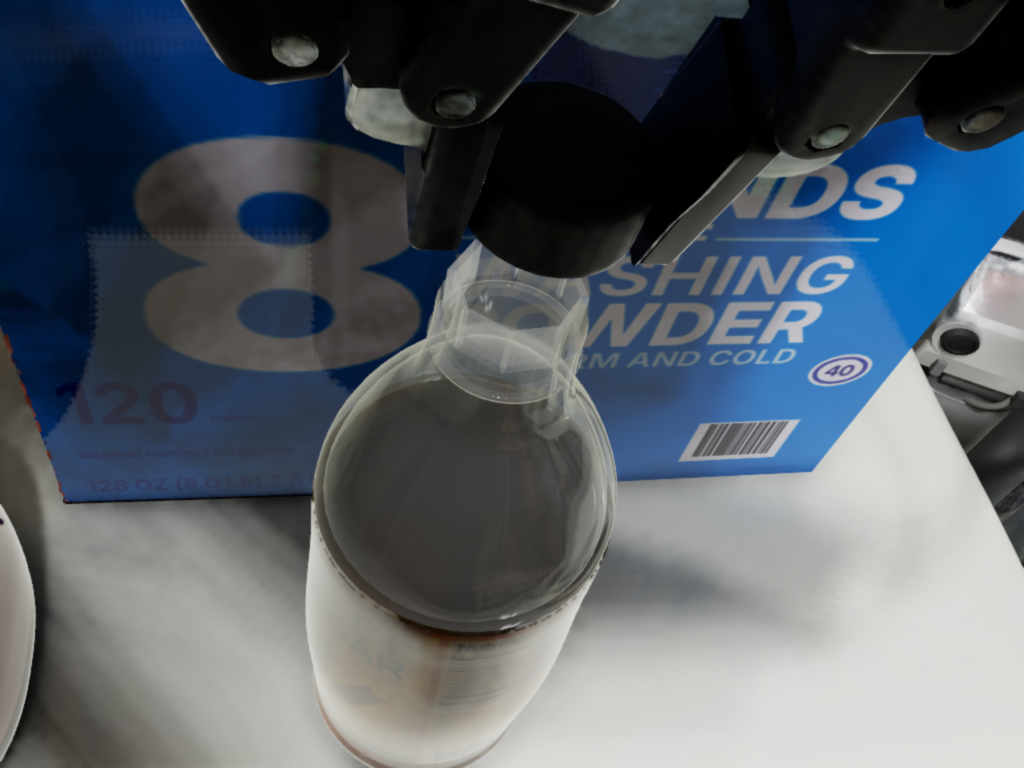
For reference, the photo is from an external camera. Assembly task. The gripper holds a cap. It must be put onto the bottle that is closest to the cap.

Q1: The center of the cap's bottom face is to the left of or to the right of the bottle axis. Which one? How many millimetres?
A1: Right, 1.4 mm

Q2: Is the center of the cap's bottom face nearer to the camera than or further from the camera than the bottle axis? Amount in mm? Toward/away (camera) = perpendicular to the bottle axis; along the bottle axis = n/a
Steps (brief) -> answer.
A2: Leading end at (548, 203), bottle at (518, 283)
Gap along the axis ≈ 15.5 mm
Pushed straight on, it lands at (530, 271)
Its miss has a component of 14.2 px further from the camera
Scale that way ≈ 4.11 px/mm
Offset = 14.2 / 4.11 = 3.5 mm
Final answer: Further, 3.5 mm

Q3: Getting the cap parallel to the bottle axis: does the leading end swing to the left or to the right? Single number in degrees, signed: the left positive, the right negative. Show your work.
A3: Leading end at (548, 203)
10 mm back along its center line: (565, 160)
If it were straight, that would be at (561, 154)
The difference has a component of 5.0 px to the right
At about 6.61 px/mm, that's 5.0 / 6.61 = 0.8 mm
Its upper end leans asin(0.8 / 10) = 5° that way, so its leading end points to the left
Final answer: -5

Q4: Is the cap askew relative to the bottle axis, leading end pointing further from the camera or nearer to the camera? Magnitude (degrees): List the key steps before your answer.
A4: Leading end at (548, 203)
10 mm back along its center line: (565, 160)
If it were straight, that would be at (561, 154)
The difference has a component of 4.4 px nearer to the camera
At about 4.11 px/mm, that's 4.4 / 4.11 = 1.1 mm
Its upper end leans asin(1.1 / 10) = 6° that way, so its leading end points further from the camera
Final answer: Further, 6°
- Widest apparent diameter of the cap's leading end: 187 px
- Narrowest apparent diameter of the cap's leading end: 137 px
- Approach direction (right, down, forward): [-0.17, 0.60, 0.78]
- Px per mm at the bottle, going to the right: 5.9
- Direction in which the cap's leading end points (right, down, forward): [-0.22, 0.50, 0.84]
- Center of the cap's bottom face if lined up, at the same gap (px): (536, 215)
